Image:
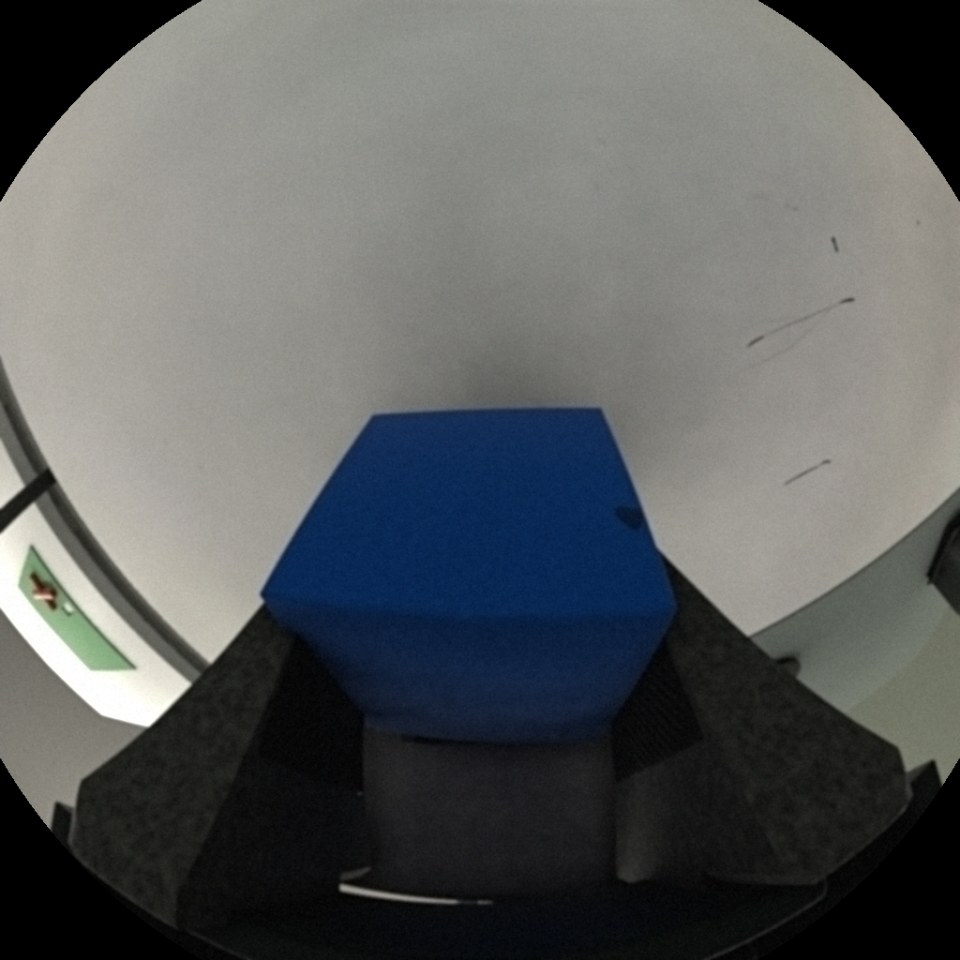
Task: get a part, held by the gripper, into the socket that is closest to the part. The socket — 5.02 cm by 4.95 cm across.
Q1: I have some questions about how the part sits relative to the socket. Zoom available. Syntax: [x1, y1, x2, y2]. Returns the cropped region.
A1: [250, 370, 780, 900]
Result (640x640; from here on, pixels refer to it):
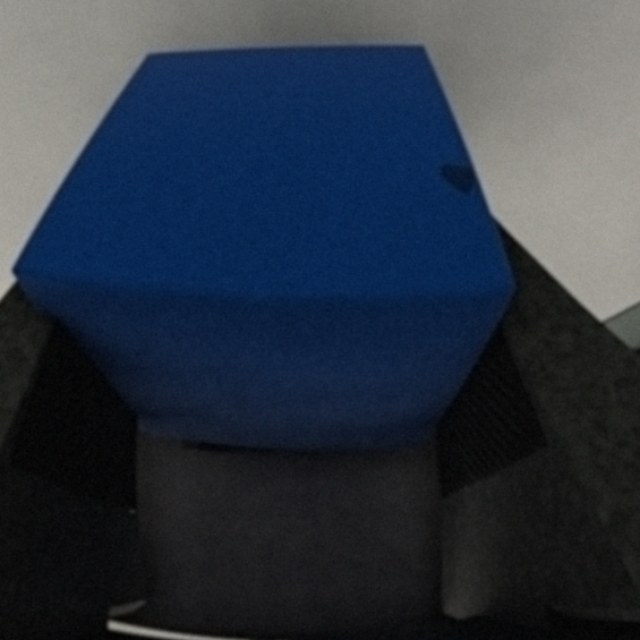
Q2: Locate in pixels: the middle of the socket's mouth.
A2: (301, 354)
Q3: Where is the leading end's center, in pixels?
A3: (289, 332)
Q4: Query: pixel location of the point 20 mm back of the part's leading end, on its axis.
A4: (282, 273)
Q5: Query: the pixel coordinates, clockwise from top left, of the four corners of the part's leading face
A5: (195, 238), (400, 240), (421, 448), (144, 433)
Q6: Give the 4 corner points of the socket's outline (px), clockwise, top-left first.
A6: (209, 279), (390, 271), (425, 441), (180, 449)
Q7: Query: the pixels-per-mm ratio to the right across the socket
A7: 4.3
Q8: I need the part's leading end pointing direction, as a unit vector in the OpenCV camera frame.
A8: [0.07, 0.81, 0.58]
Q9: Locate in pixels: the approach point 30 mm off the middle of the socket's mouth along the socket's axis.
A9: (293, 266)
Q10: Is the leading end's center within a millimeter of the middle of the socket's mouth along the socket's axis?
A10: No
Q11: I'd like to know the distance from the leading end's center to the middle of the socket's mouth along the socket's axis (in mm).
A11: 16.1
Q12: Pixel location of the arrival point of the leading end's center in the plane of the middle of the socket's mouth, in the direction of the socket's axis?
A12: (293, 373)
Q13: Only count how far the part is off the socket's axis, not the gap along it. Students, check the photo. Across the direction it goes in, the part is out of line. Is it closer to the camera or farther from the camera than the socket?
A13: Closer
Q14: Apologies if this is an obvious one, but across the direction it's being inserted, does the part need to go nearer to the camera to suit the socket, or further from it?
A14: further
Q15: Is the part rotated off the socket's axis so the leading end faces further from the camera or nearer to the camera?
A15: Further
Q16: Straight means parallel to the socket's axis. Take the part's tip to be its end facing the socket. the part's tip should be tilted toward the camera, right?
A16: yes
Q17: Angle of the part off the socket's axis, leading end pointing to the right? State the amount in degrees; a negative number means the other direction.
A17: 0
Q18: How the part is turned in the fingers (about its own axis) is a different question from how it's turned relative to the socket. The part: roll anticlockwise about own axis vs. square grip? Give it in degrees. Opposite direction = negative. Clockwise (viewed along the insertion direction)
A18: -7
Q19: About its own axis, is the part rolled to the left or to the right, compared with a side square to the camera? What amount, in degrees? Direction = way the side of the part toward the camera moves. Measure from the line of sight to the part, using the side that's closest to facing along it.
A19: 9 deg left
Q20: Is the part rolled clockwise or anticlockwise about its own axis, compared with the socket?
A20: Clockwise
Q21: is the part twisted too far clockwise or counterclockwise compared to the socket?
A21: clockwise
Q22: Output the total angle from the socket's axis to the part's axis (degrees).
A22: 6
